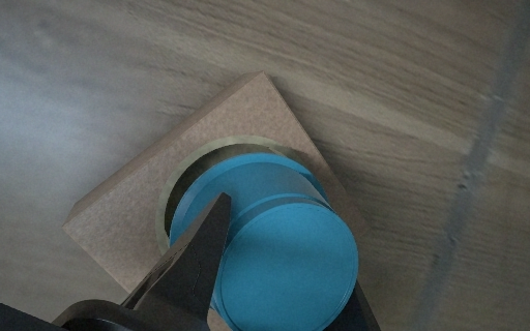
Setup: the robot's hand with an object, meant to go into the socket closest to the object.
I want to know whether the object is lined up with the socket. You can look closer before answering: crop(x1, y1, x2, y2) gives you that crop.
crop(100, 21, 410, 331)
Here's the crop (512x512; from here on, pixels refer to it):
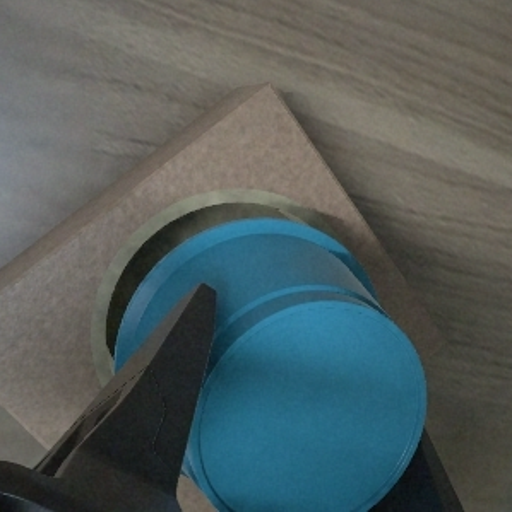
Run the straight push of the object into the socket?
Yes. It's lined up and straight, so slide it straight in.
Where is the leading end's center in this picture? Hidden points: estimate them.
(255, 353)
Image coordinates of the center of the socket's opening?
(235, 327)
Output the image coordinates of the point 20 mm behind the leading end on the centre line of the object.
(280, 382)
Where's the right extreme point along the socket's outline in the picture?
(351, 316)
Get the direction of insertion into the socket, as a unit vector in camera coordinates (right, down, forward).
[-0.30, -0.18, 0.94]
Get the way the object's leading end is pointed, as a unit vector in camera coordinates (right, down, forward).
[-0.33, -0.19, 0.92]
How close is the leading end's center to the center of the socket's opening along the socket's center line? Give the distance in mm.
26.3 mm
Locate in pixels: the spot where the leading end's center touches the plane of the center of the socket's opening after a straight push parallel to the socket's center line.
(232, 324)
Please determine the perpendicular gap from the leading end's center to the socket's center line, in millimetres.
1.5
